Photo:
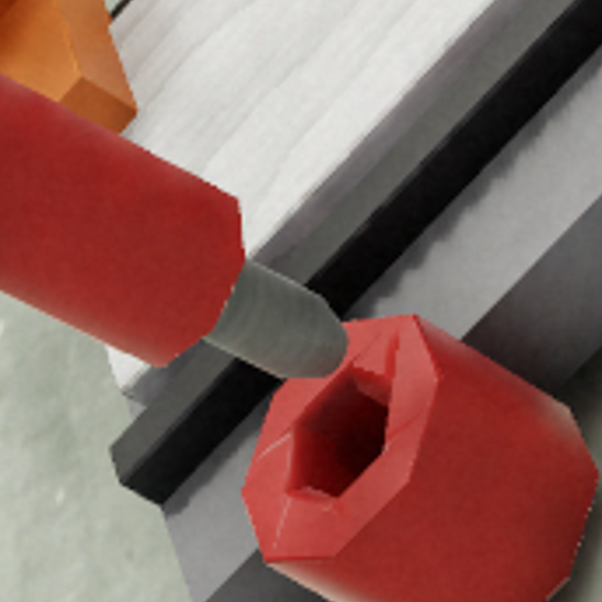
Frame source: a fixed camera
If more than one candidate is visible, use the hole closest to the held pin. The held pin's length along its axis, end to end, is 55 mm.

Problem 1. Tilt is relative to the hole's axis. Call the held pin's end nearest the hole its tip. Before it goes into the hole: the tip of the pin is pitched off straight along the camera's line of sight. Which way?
Away from the lens

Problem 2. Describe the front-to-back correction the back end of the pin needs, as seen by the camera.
Leaning away from the camera

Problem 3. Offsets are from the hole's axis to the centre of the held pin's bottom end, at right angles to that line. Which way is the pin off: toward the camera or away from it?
Toward the camera, 2 mm.

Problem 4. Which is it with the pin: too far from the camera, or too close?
Too close to the camera, 2 mm.

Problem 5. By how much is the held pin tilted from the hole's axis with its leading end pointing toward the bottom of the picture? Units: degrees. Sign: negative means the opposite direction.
-3.4

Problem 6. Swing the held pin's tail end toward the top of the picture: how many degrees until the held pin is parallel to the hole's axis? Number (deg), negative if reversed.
3.4

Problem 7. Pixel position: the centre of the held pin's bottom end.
[331, 353]

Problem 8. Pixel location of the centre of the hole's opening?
[337, 437]

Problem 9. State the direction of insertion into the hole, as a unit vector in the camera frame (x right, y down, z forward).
[0.78, 0.47, 0.41]

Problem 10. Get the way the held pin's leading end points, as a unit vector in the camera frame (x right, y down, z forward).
[0.79, 0.41, 0.45]

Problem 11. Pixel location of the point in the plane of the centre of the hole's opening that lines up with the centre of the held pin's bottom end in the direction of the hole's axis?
[390, 388]
